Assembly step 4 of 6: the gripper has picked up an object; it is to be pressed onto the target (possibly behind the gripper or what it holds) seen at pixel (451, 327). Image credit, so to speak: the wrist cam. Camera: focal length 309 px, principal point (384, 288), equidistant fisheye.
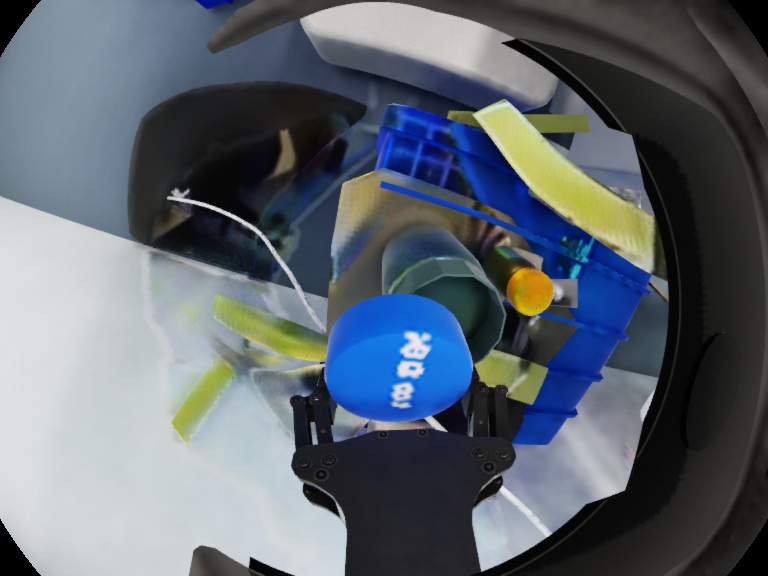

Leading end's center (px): (395, 347)
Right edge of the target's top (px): (506, 312)
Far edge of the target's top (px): (459, 371)
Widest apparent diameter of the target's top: 113 px
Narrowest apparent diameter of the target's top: 95 px
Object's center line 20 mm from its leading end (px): (398, 375)
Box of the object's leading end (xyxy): [328, 293, 461, 387]
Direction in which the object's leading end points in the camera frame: [-0.03, -0.56, 0.83]
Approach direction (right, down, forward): [-0.01, -0.39, 0.92]
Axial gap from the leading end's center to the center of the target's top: 0.009 m
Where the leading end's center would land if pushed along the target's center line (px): (395, 338)
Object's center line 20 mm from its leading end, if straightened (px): (397, 369)
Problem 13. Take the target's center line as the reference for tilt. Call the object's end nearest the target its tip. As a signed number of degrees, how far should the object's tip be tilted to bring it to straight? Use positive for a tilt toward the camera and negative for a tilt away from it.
-11°
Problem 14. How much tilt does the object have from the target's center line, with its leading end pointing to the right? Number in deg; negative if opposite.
2
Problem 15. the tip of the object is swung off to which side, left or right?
right
